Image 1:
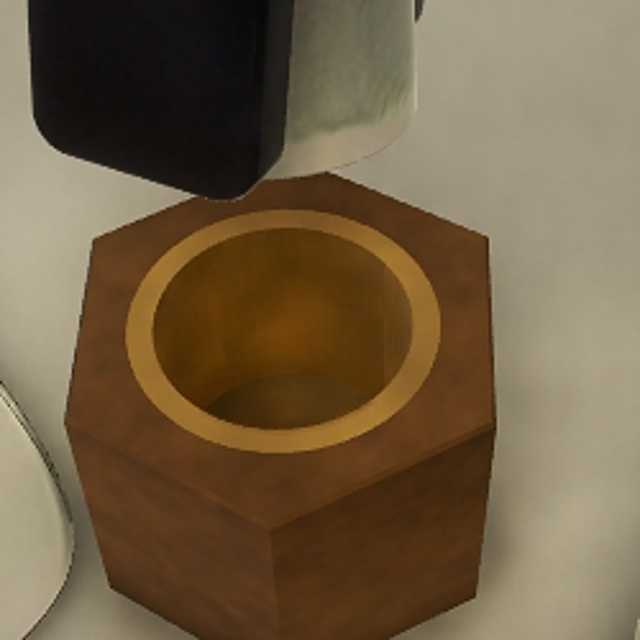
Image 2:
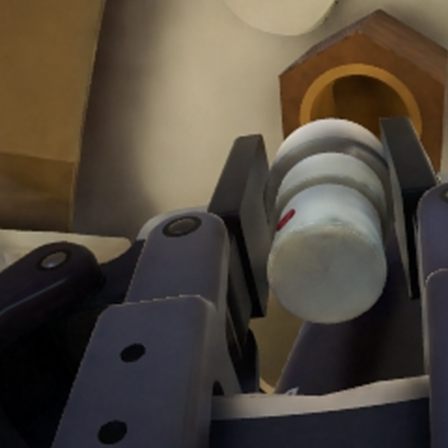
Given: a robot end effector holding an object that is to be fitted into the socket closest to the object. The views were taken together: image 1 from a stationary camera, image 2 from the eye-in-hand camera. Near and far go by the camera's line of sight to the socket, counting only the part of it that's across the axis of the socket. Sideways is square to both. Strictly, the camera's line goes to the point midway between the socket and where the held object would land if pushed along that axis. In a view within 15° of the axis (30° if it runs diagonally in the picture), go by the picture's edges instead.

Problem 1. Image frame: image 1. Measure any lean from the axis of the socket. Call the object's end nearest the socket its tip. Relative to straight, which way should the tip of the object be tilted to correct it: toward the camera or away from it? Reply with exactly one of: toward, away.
away
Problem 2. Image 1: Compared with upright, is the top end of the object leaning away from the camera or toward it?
away
